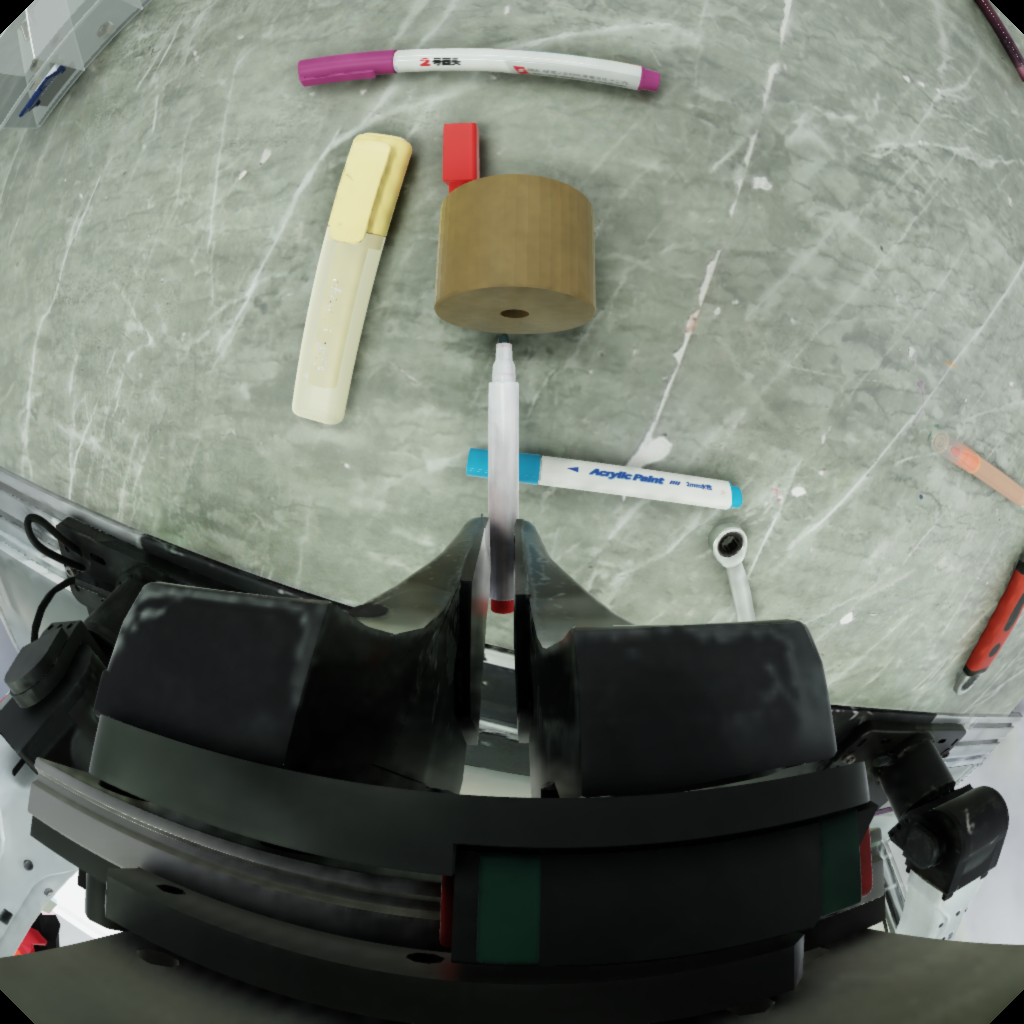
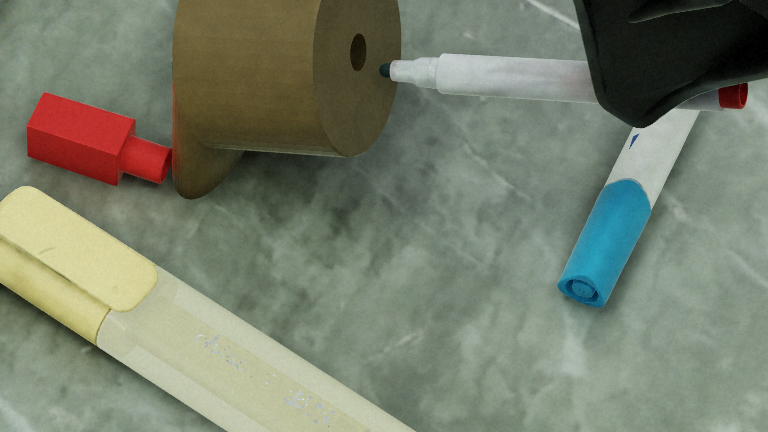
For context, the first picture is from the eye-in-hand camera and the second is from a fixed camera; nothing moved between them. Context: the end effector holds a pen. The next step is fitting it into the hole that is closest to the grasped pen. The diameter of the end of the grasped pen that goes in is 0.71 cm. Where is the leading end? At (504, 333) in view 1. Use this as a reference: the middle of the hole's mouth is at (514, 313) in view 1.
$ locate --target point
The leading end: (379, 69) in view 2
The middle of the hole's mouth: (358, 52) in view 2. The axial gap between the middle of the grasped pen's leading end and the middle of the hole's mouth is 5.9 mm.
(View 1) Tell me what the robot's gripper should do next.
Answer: Shift the pen 3.1 mm right and 2.1 mm towards the camera. Then guide it straight in.
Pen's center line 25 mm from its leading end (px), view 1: (503, 413)
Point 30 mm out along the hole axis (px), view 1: (512, 409)
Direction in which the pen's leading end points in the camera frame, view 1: [0.00, -0.99, -0.12]
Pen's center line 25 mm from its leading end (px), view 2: (480, 75)
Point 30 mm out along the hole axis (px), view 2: (477, 59)
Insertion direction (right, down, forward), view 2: [-0.91, -0.07, 0.41]
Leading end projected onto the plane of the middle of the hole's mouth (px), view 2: (356, 68)
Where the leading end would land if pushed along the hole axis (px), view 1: (504, 315)
